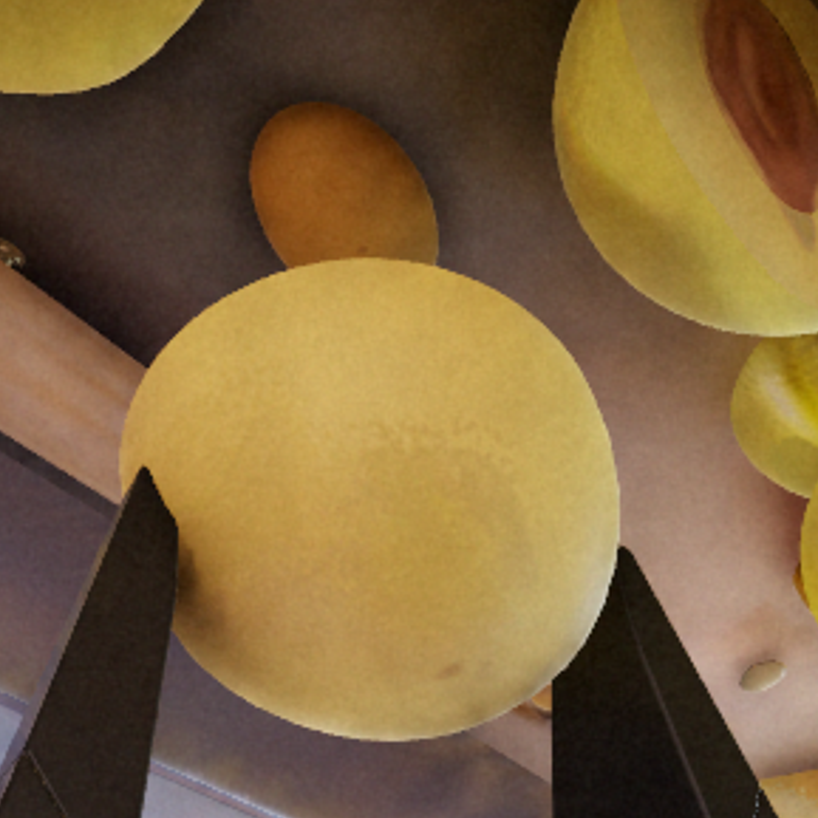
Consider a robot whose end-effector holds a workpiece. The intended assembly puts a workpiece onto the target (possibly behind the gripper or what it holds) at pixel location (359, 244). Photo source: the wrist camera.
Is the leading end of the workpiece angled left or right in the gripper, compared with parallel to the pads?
right
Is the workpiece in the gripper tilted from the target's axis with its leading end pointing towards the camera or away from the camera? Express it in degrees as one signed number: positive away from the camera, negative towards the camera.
1
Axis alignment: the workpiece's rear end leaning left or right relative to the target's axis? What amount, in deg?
right, 5°
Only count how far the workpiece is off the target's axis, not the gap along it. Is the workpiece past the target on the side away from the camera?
Yes
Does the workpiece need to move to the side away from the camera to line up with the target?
No
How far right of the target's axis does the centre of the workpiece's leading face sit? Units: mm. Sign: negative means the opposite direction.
-6
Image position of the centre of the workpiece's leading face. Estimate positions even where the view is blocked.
(380, 495)
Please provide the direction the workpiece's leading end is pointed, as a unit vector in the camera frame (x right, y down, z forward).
[-0.22, -0.60, 0.77]
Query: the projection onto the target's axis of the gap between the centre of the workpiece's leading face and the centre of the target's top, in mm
53 mm
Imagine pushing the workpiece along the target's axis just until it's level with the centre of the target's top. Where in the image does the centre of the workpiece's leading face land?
(334, 299)
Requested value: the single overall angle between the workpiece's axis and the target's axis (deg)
5°
